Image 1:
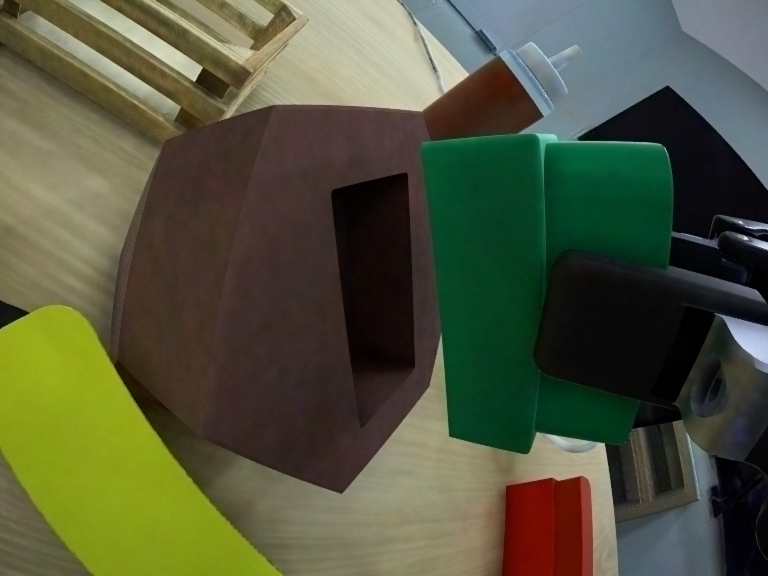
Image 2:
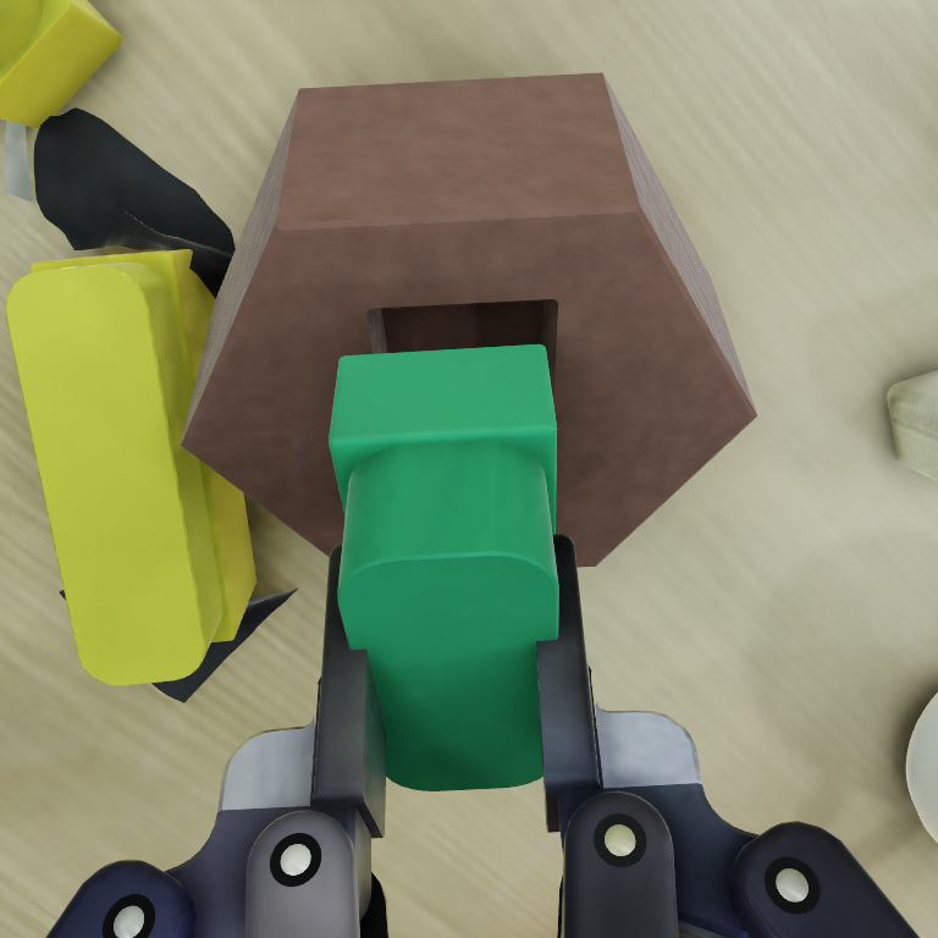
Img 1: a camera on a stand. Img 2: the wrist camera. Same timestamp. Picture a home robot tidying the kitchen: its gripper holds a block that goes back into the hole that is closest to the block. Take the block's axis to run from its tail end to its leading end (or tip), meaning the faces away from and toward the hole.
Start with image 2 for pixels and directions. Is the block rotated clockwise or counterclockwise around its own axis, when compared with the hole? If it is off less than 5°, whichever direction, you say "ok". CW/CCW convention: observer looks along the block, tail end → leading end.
ok
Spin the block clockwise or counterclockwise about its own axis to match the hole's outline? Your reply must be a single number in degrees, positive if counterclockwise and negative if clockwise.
-1
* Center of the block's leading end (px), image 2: (455, 496)
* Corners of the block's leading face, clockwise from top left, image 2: (337, 356), (546, 343), (545, 603), (387, 611)
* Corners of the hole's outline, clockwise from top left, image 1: (330, 190), (407, 171), (415, 368), (360, 430)
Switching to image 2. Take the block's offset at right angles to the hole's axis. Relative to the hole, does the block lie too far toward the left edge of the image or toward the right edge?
It lies too far toward the left edge.
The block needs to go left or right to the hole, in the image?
Right
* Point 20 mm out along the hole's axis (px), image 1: (454, 317)
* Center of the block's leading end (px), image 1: (468, 286)
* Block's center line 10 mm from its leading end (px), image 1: (512, 290)
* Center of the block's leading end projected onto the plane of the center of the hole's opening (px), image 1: (375, 271)
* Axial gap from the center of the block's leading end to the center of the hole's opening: 24.2 mm
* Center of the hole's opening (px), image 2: (468, 432)
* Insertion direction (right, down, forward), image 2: [-0.04, -0.76, 0.65]
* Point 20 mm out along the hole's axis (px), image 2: (472, 512)
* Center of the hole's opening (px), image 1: (383, 303)
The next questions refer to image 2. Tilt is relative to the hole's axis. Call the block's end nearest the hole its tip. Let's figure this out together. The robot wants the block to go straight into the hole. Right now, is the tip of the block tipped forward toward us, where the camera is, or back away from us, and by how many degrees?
Back away from us, 5 degrees.
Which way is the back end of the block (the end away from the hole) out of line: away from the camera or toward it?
Toward it
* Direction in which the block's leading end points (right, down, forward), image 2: [-0.02, -0.70, 0.72]
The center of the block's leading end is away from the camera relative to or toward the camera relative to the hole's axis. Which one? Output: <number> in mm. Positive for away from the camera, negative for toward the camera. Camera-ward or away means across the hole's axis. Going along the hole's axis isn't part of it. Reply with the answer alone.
-9.8
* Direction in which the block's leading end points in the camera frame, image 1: [-0.84, -0.08, 0.54]
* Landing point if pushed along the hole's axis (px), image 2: (452, 398)
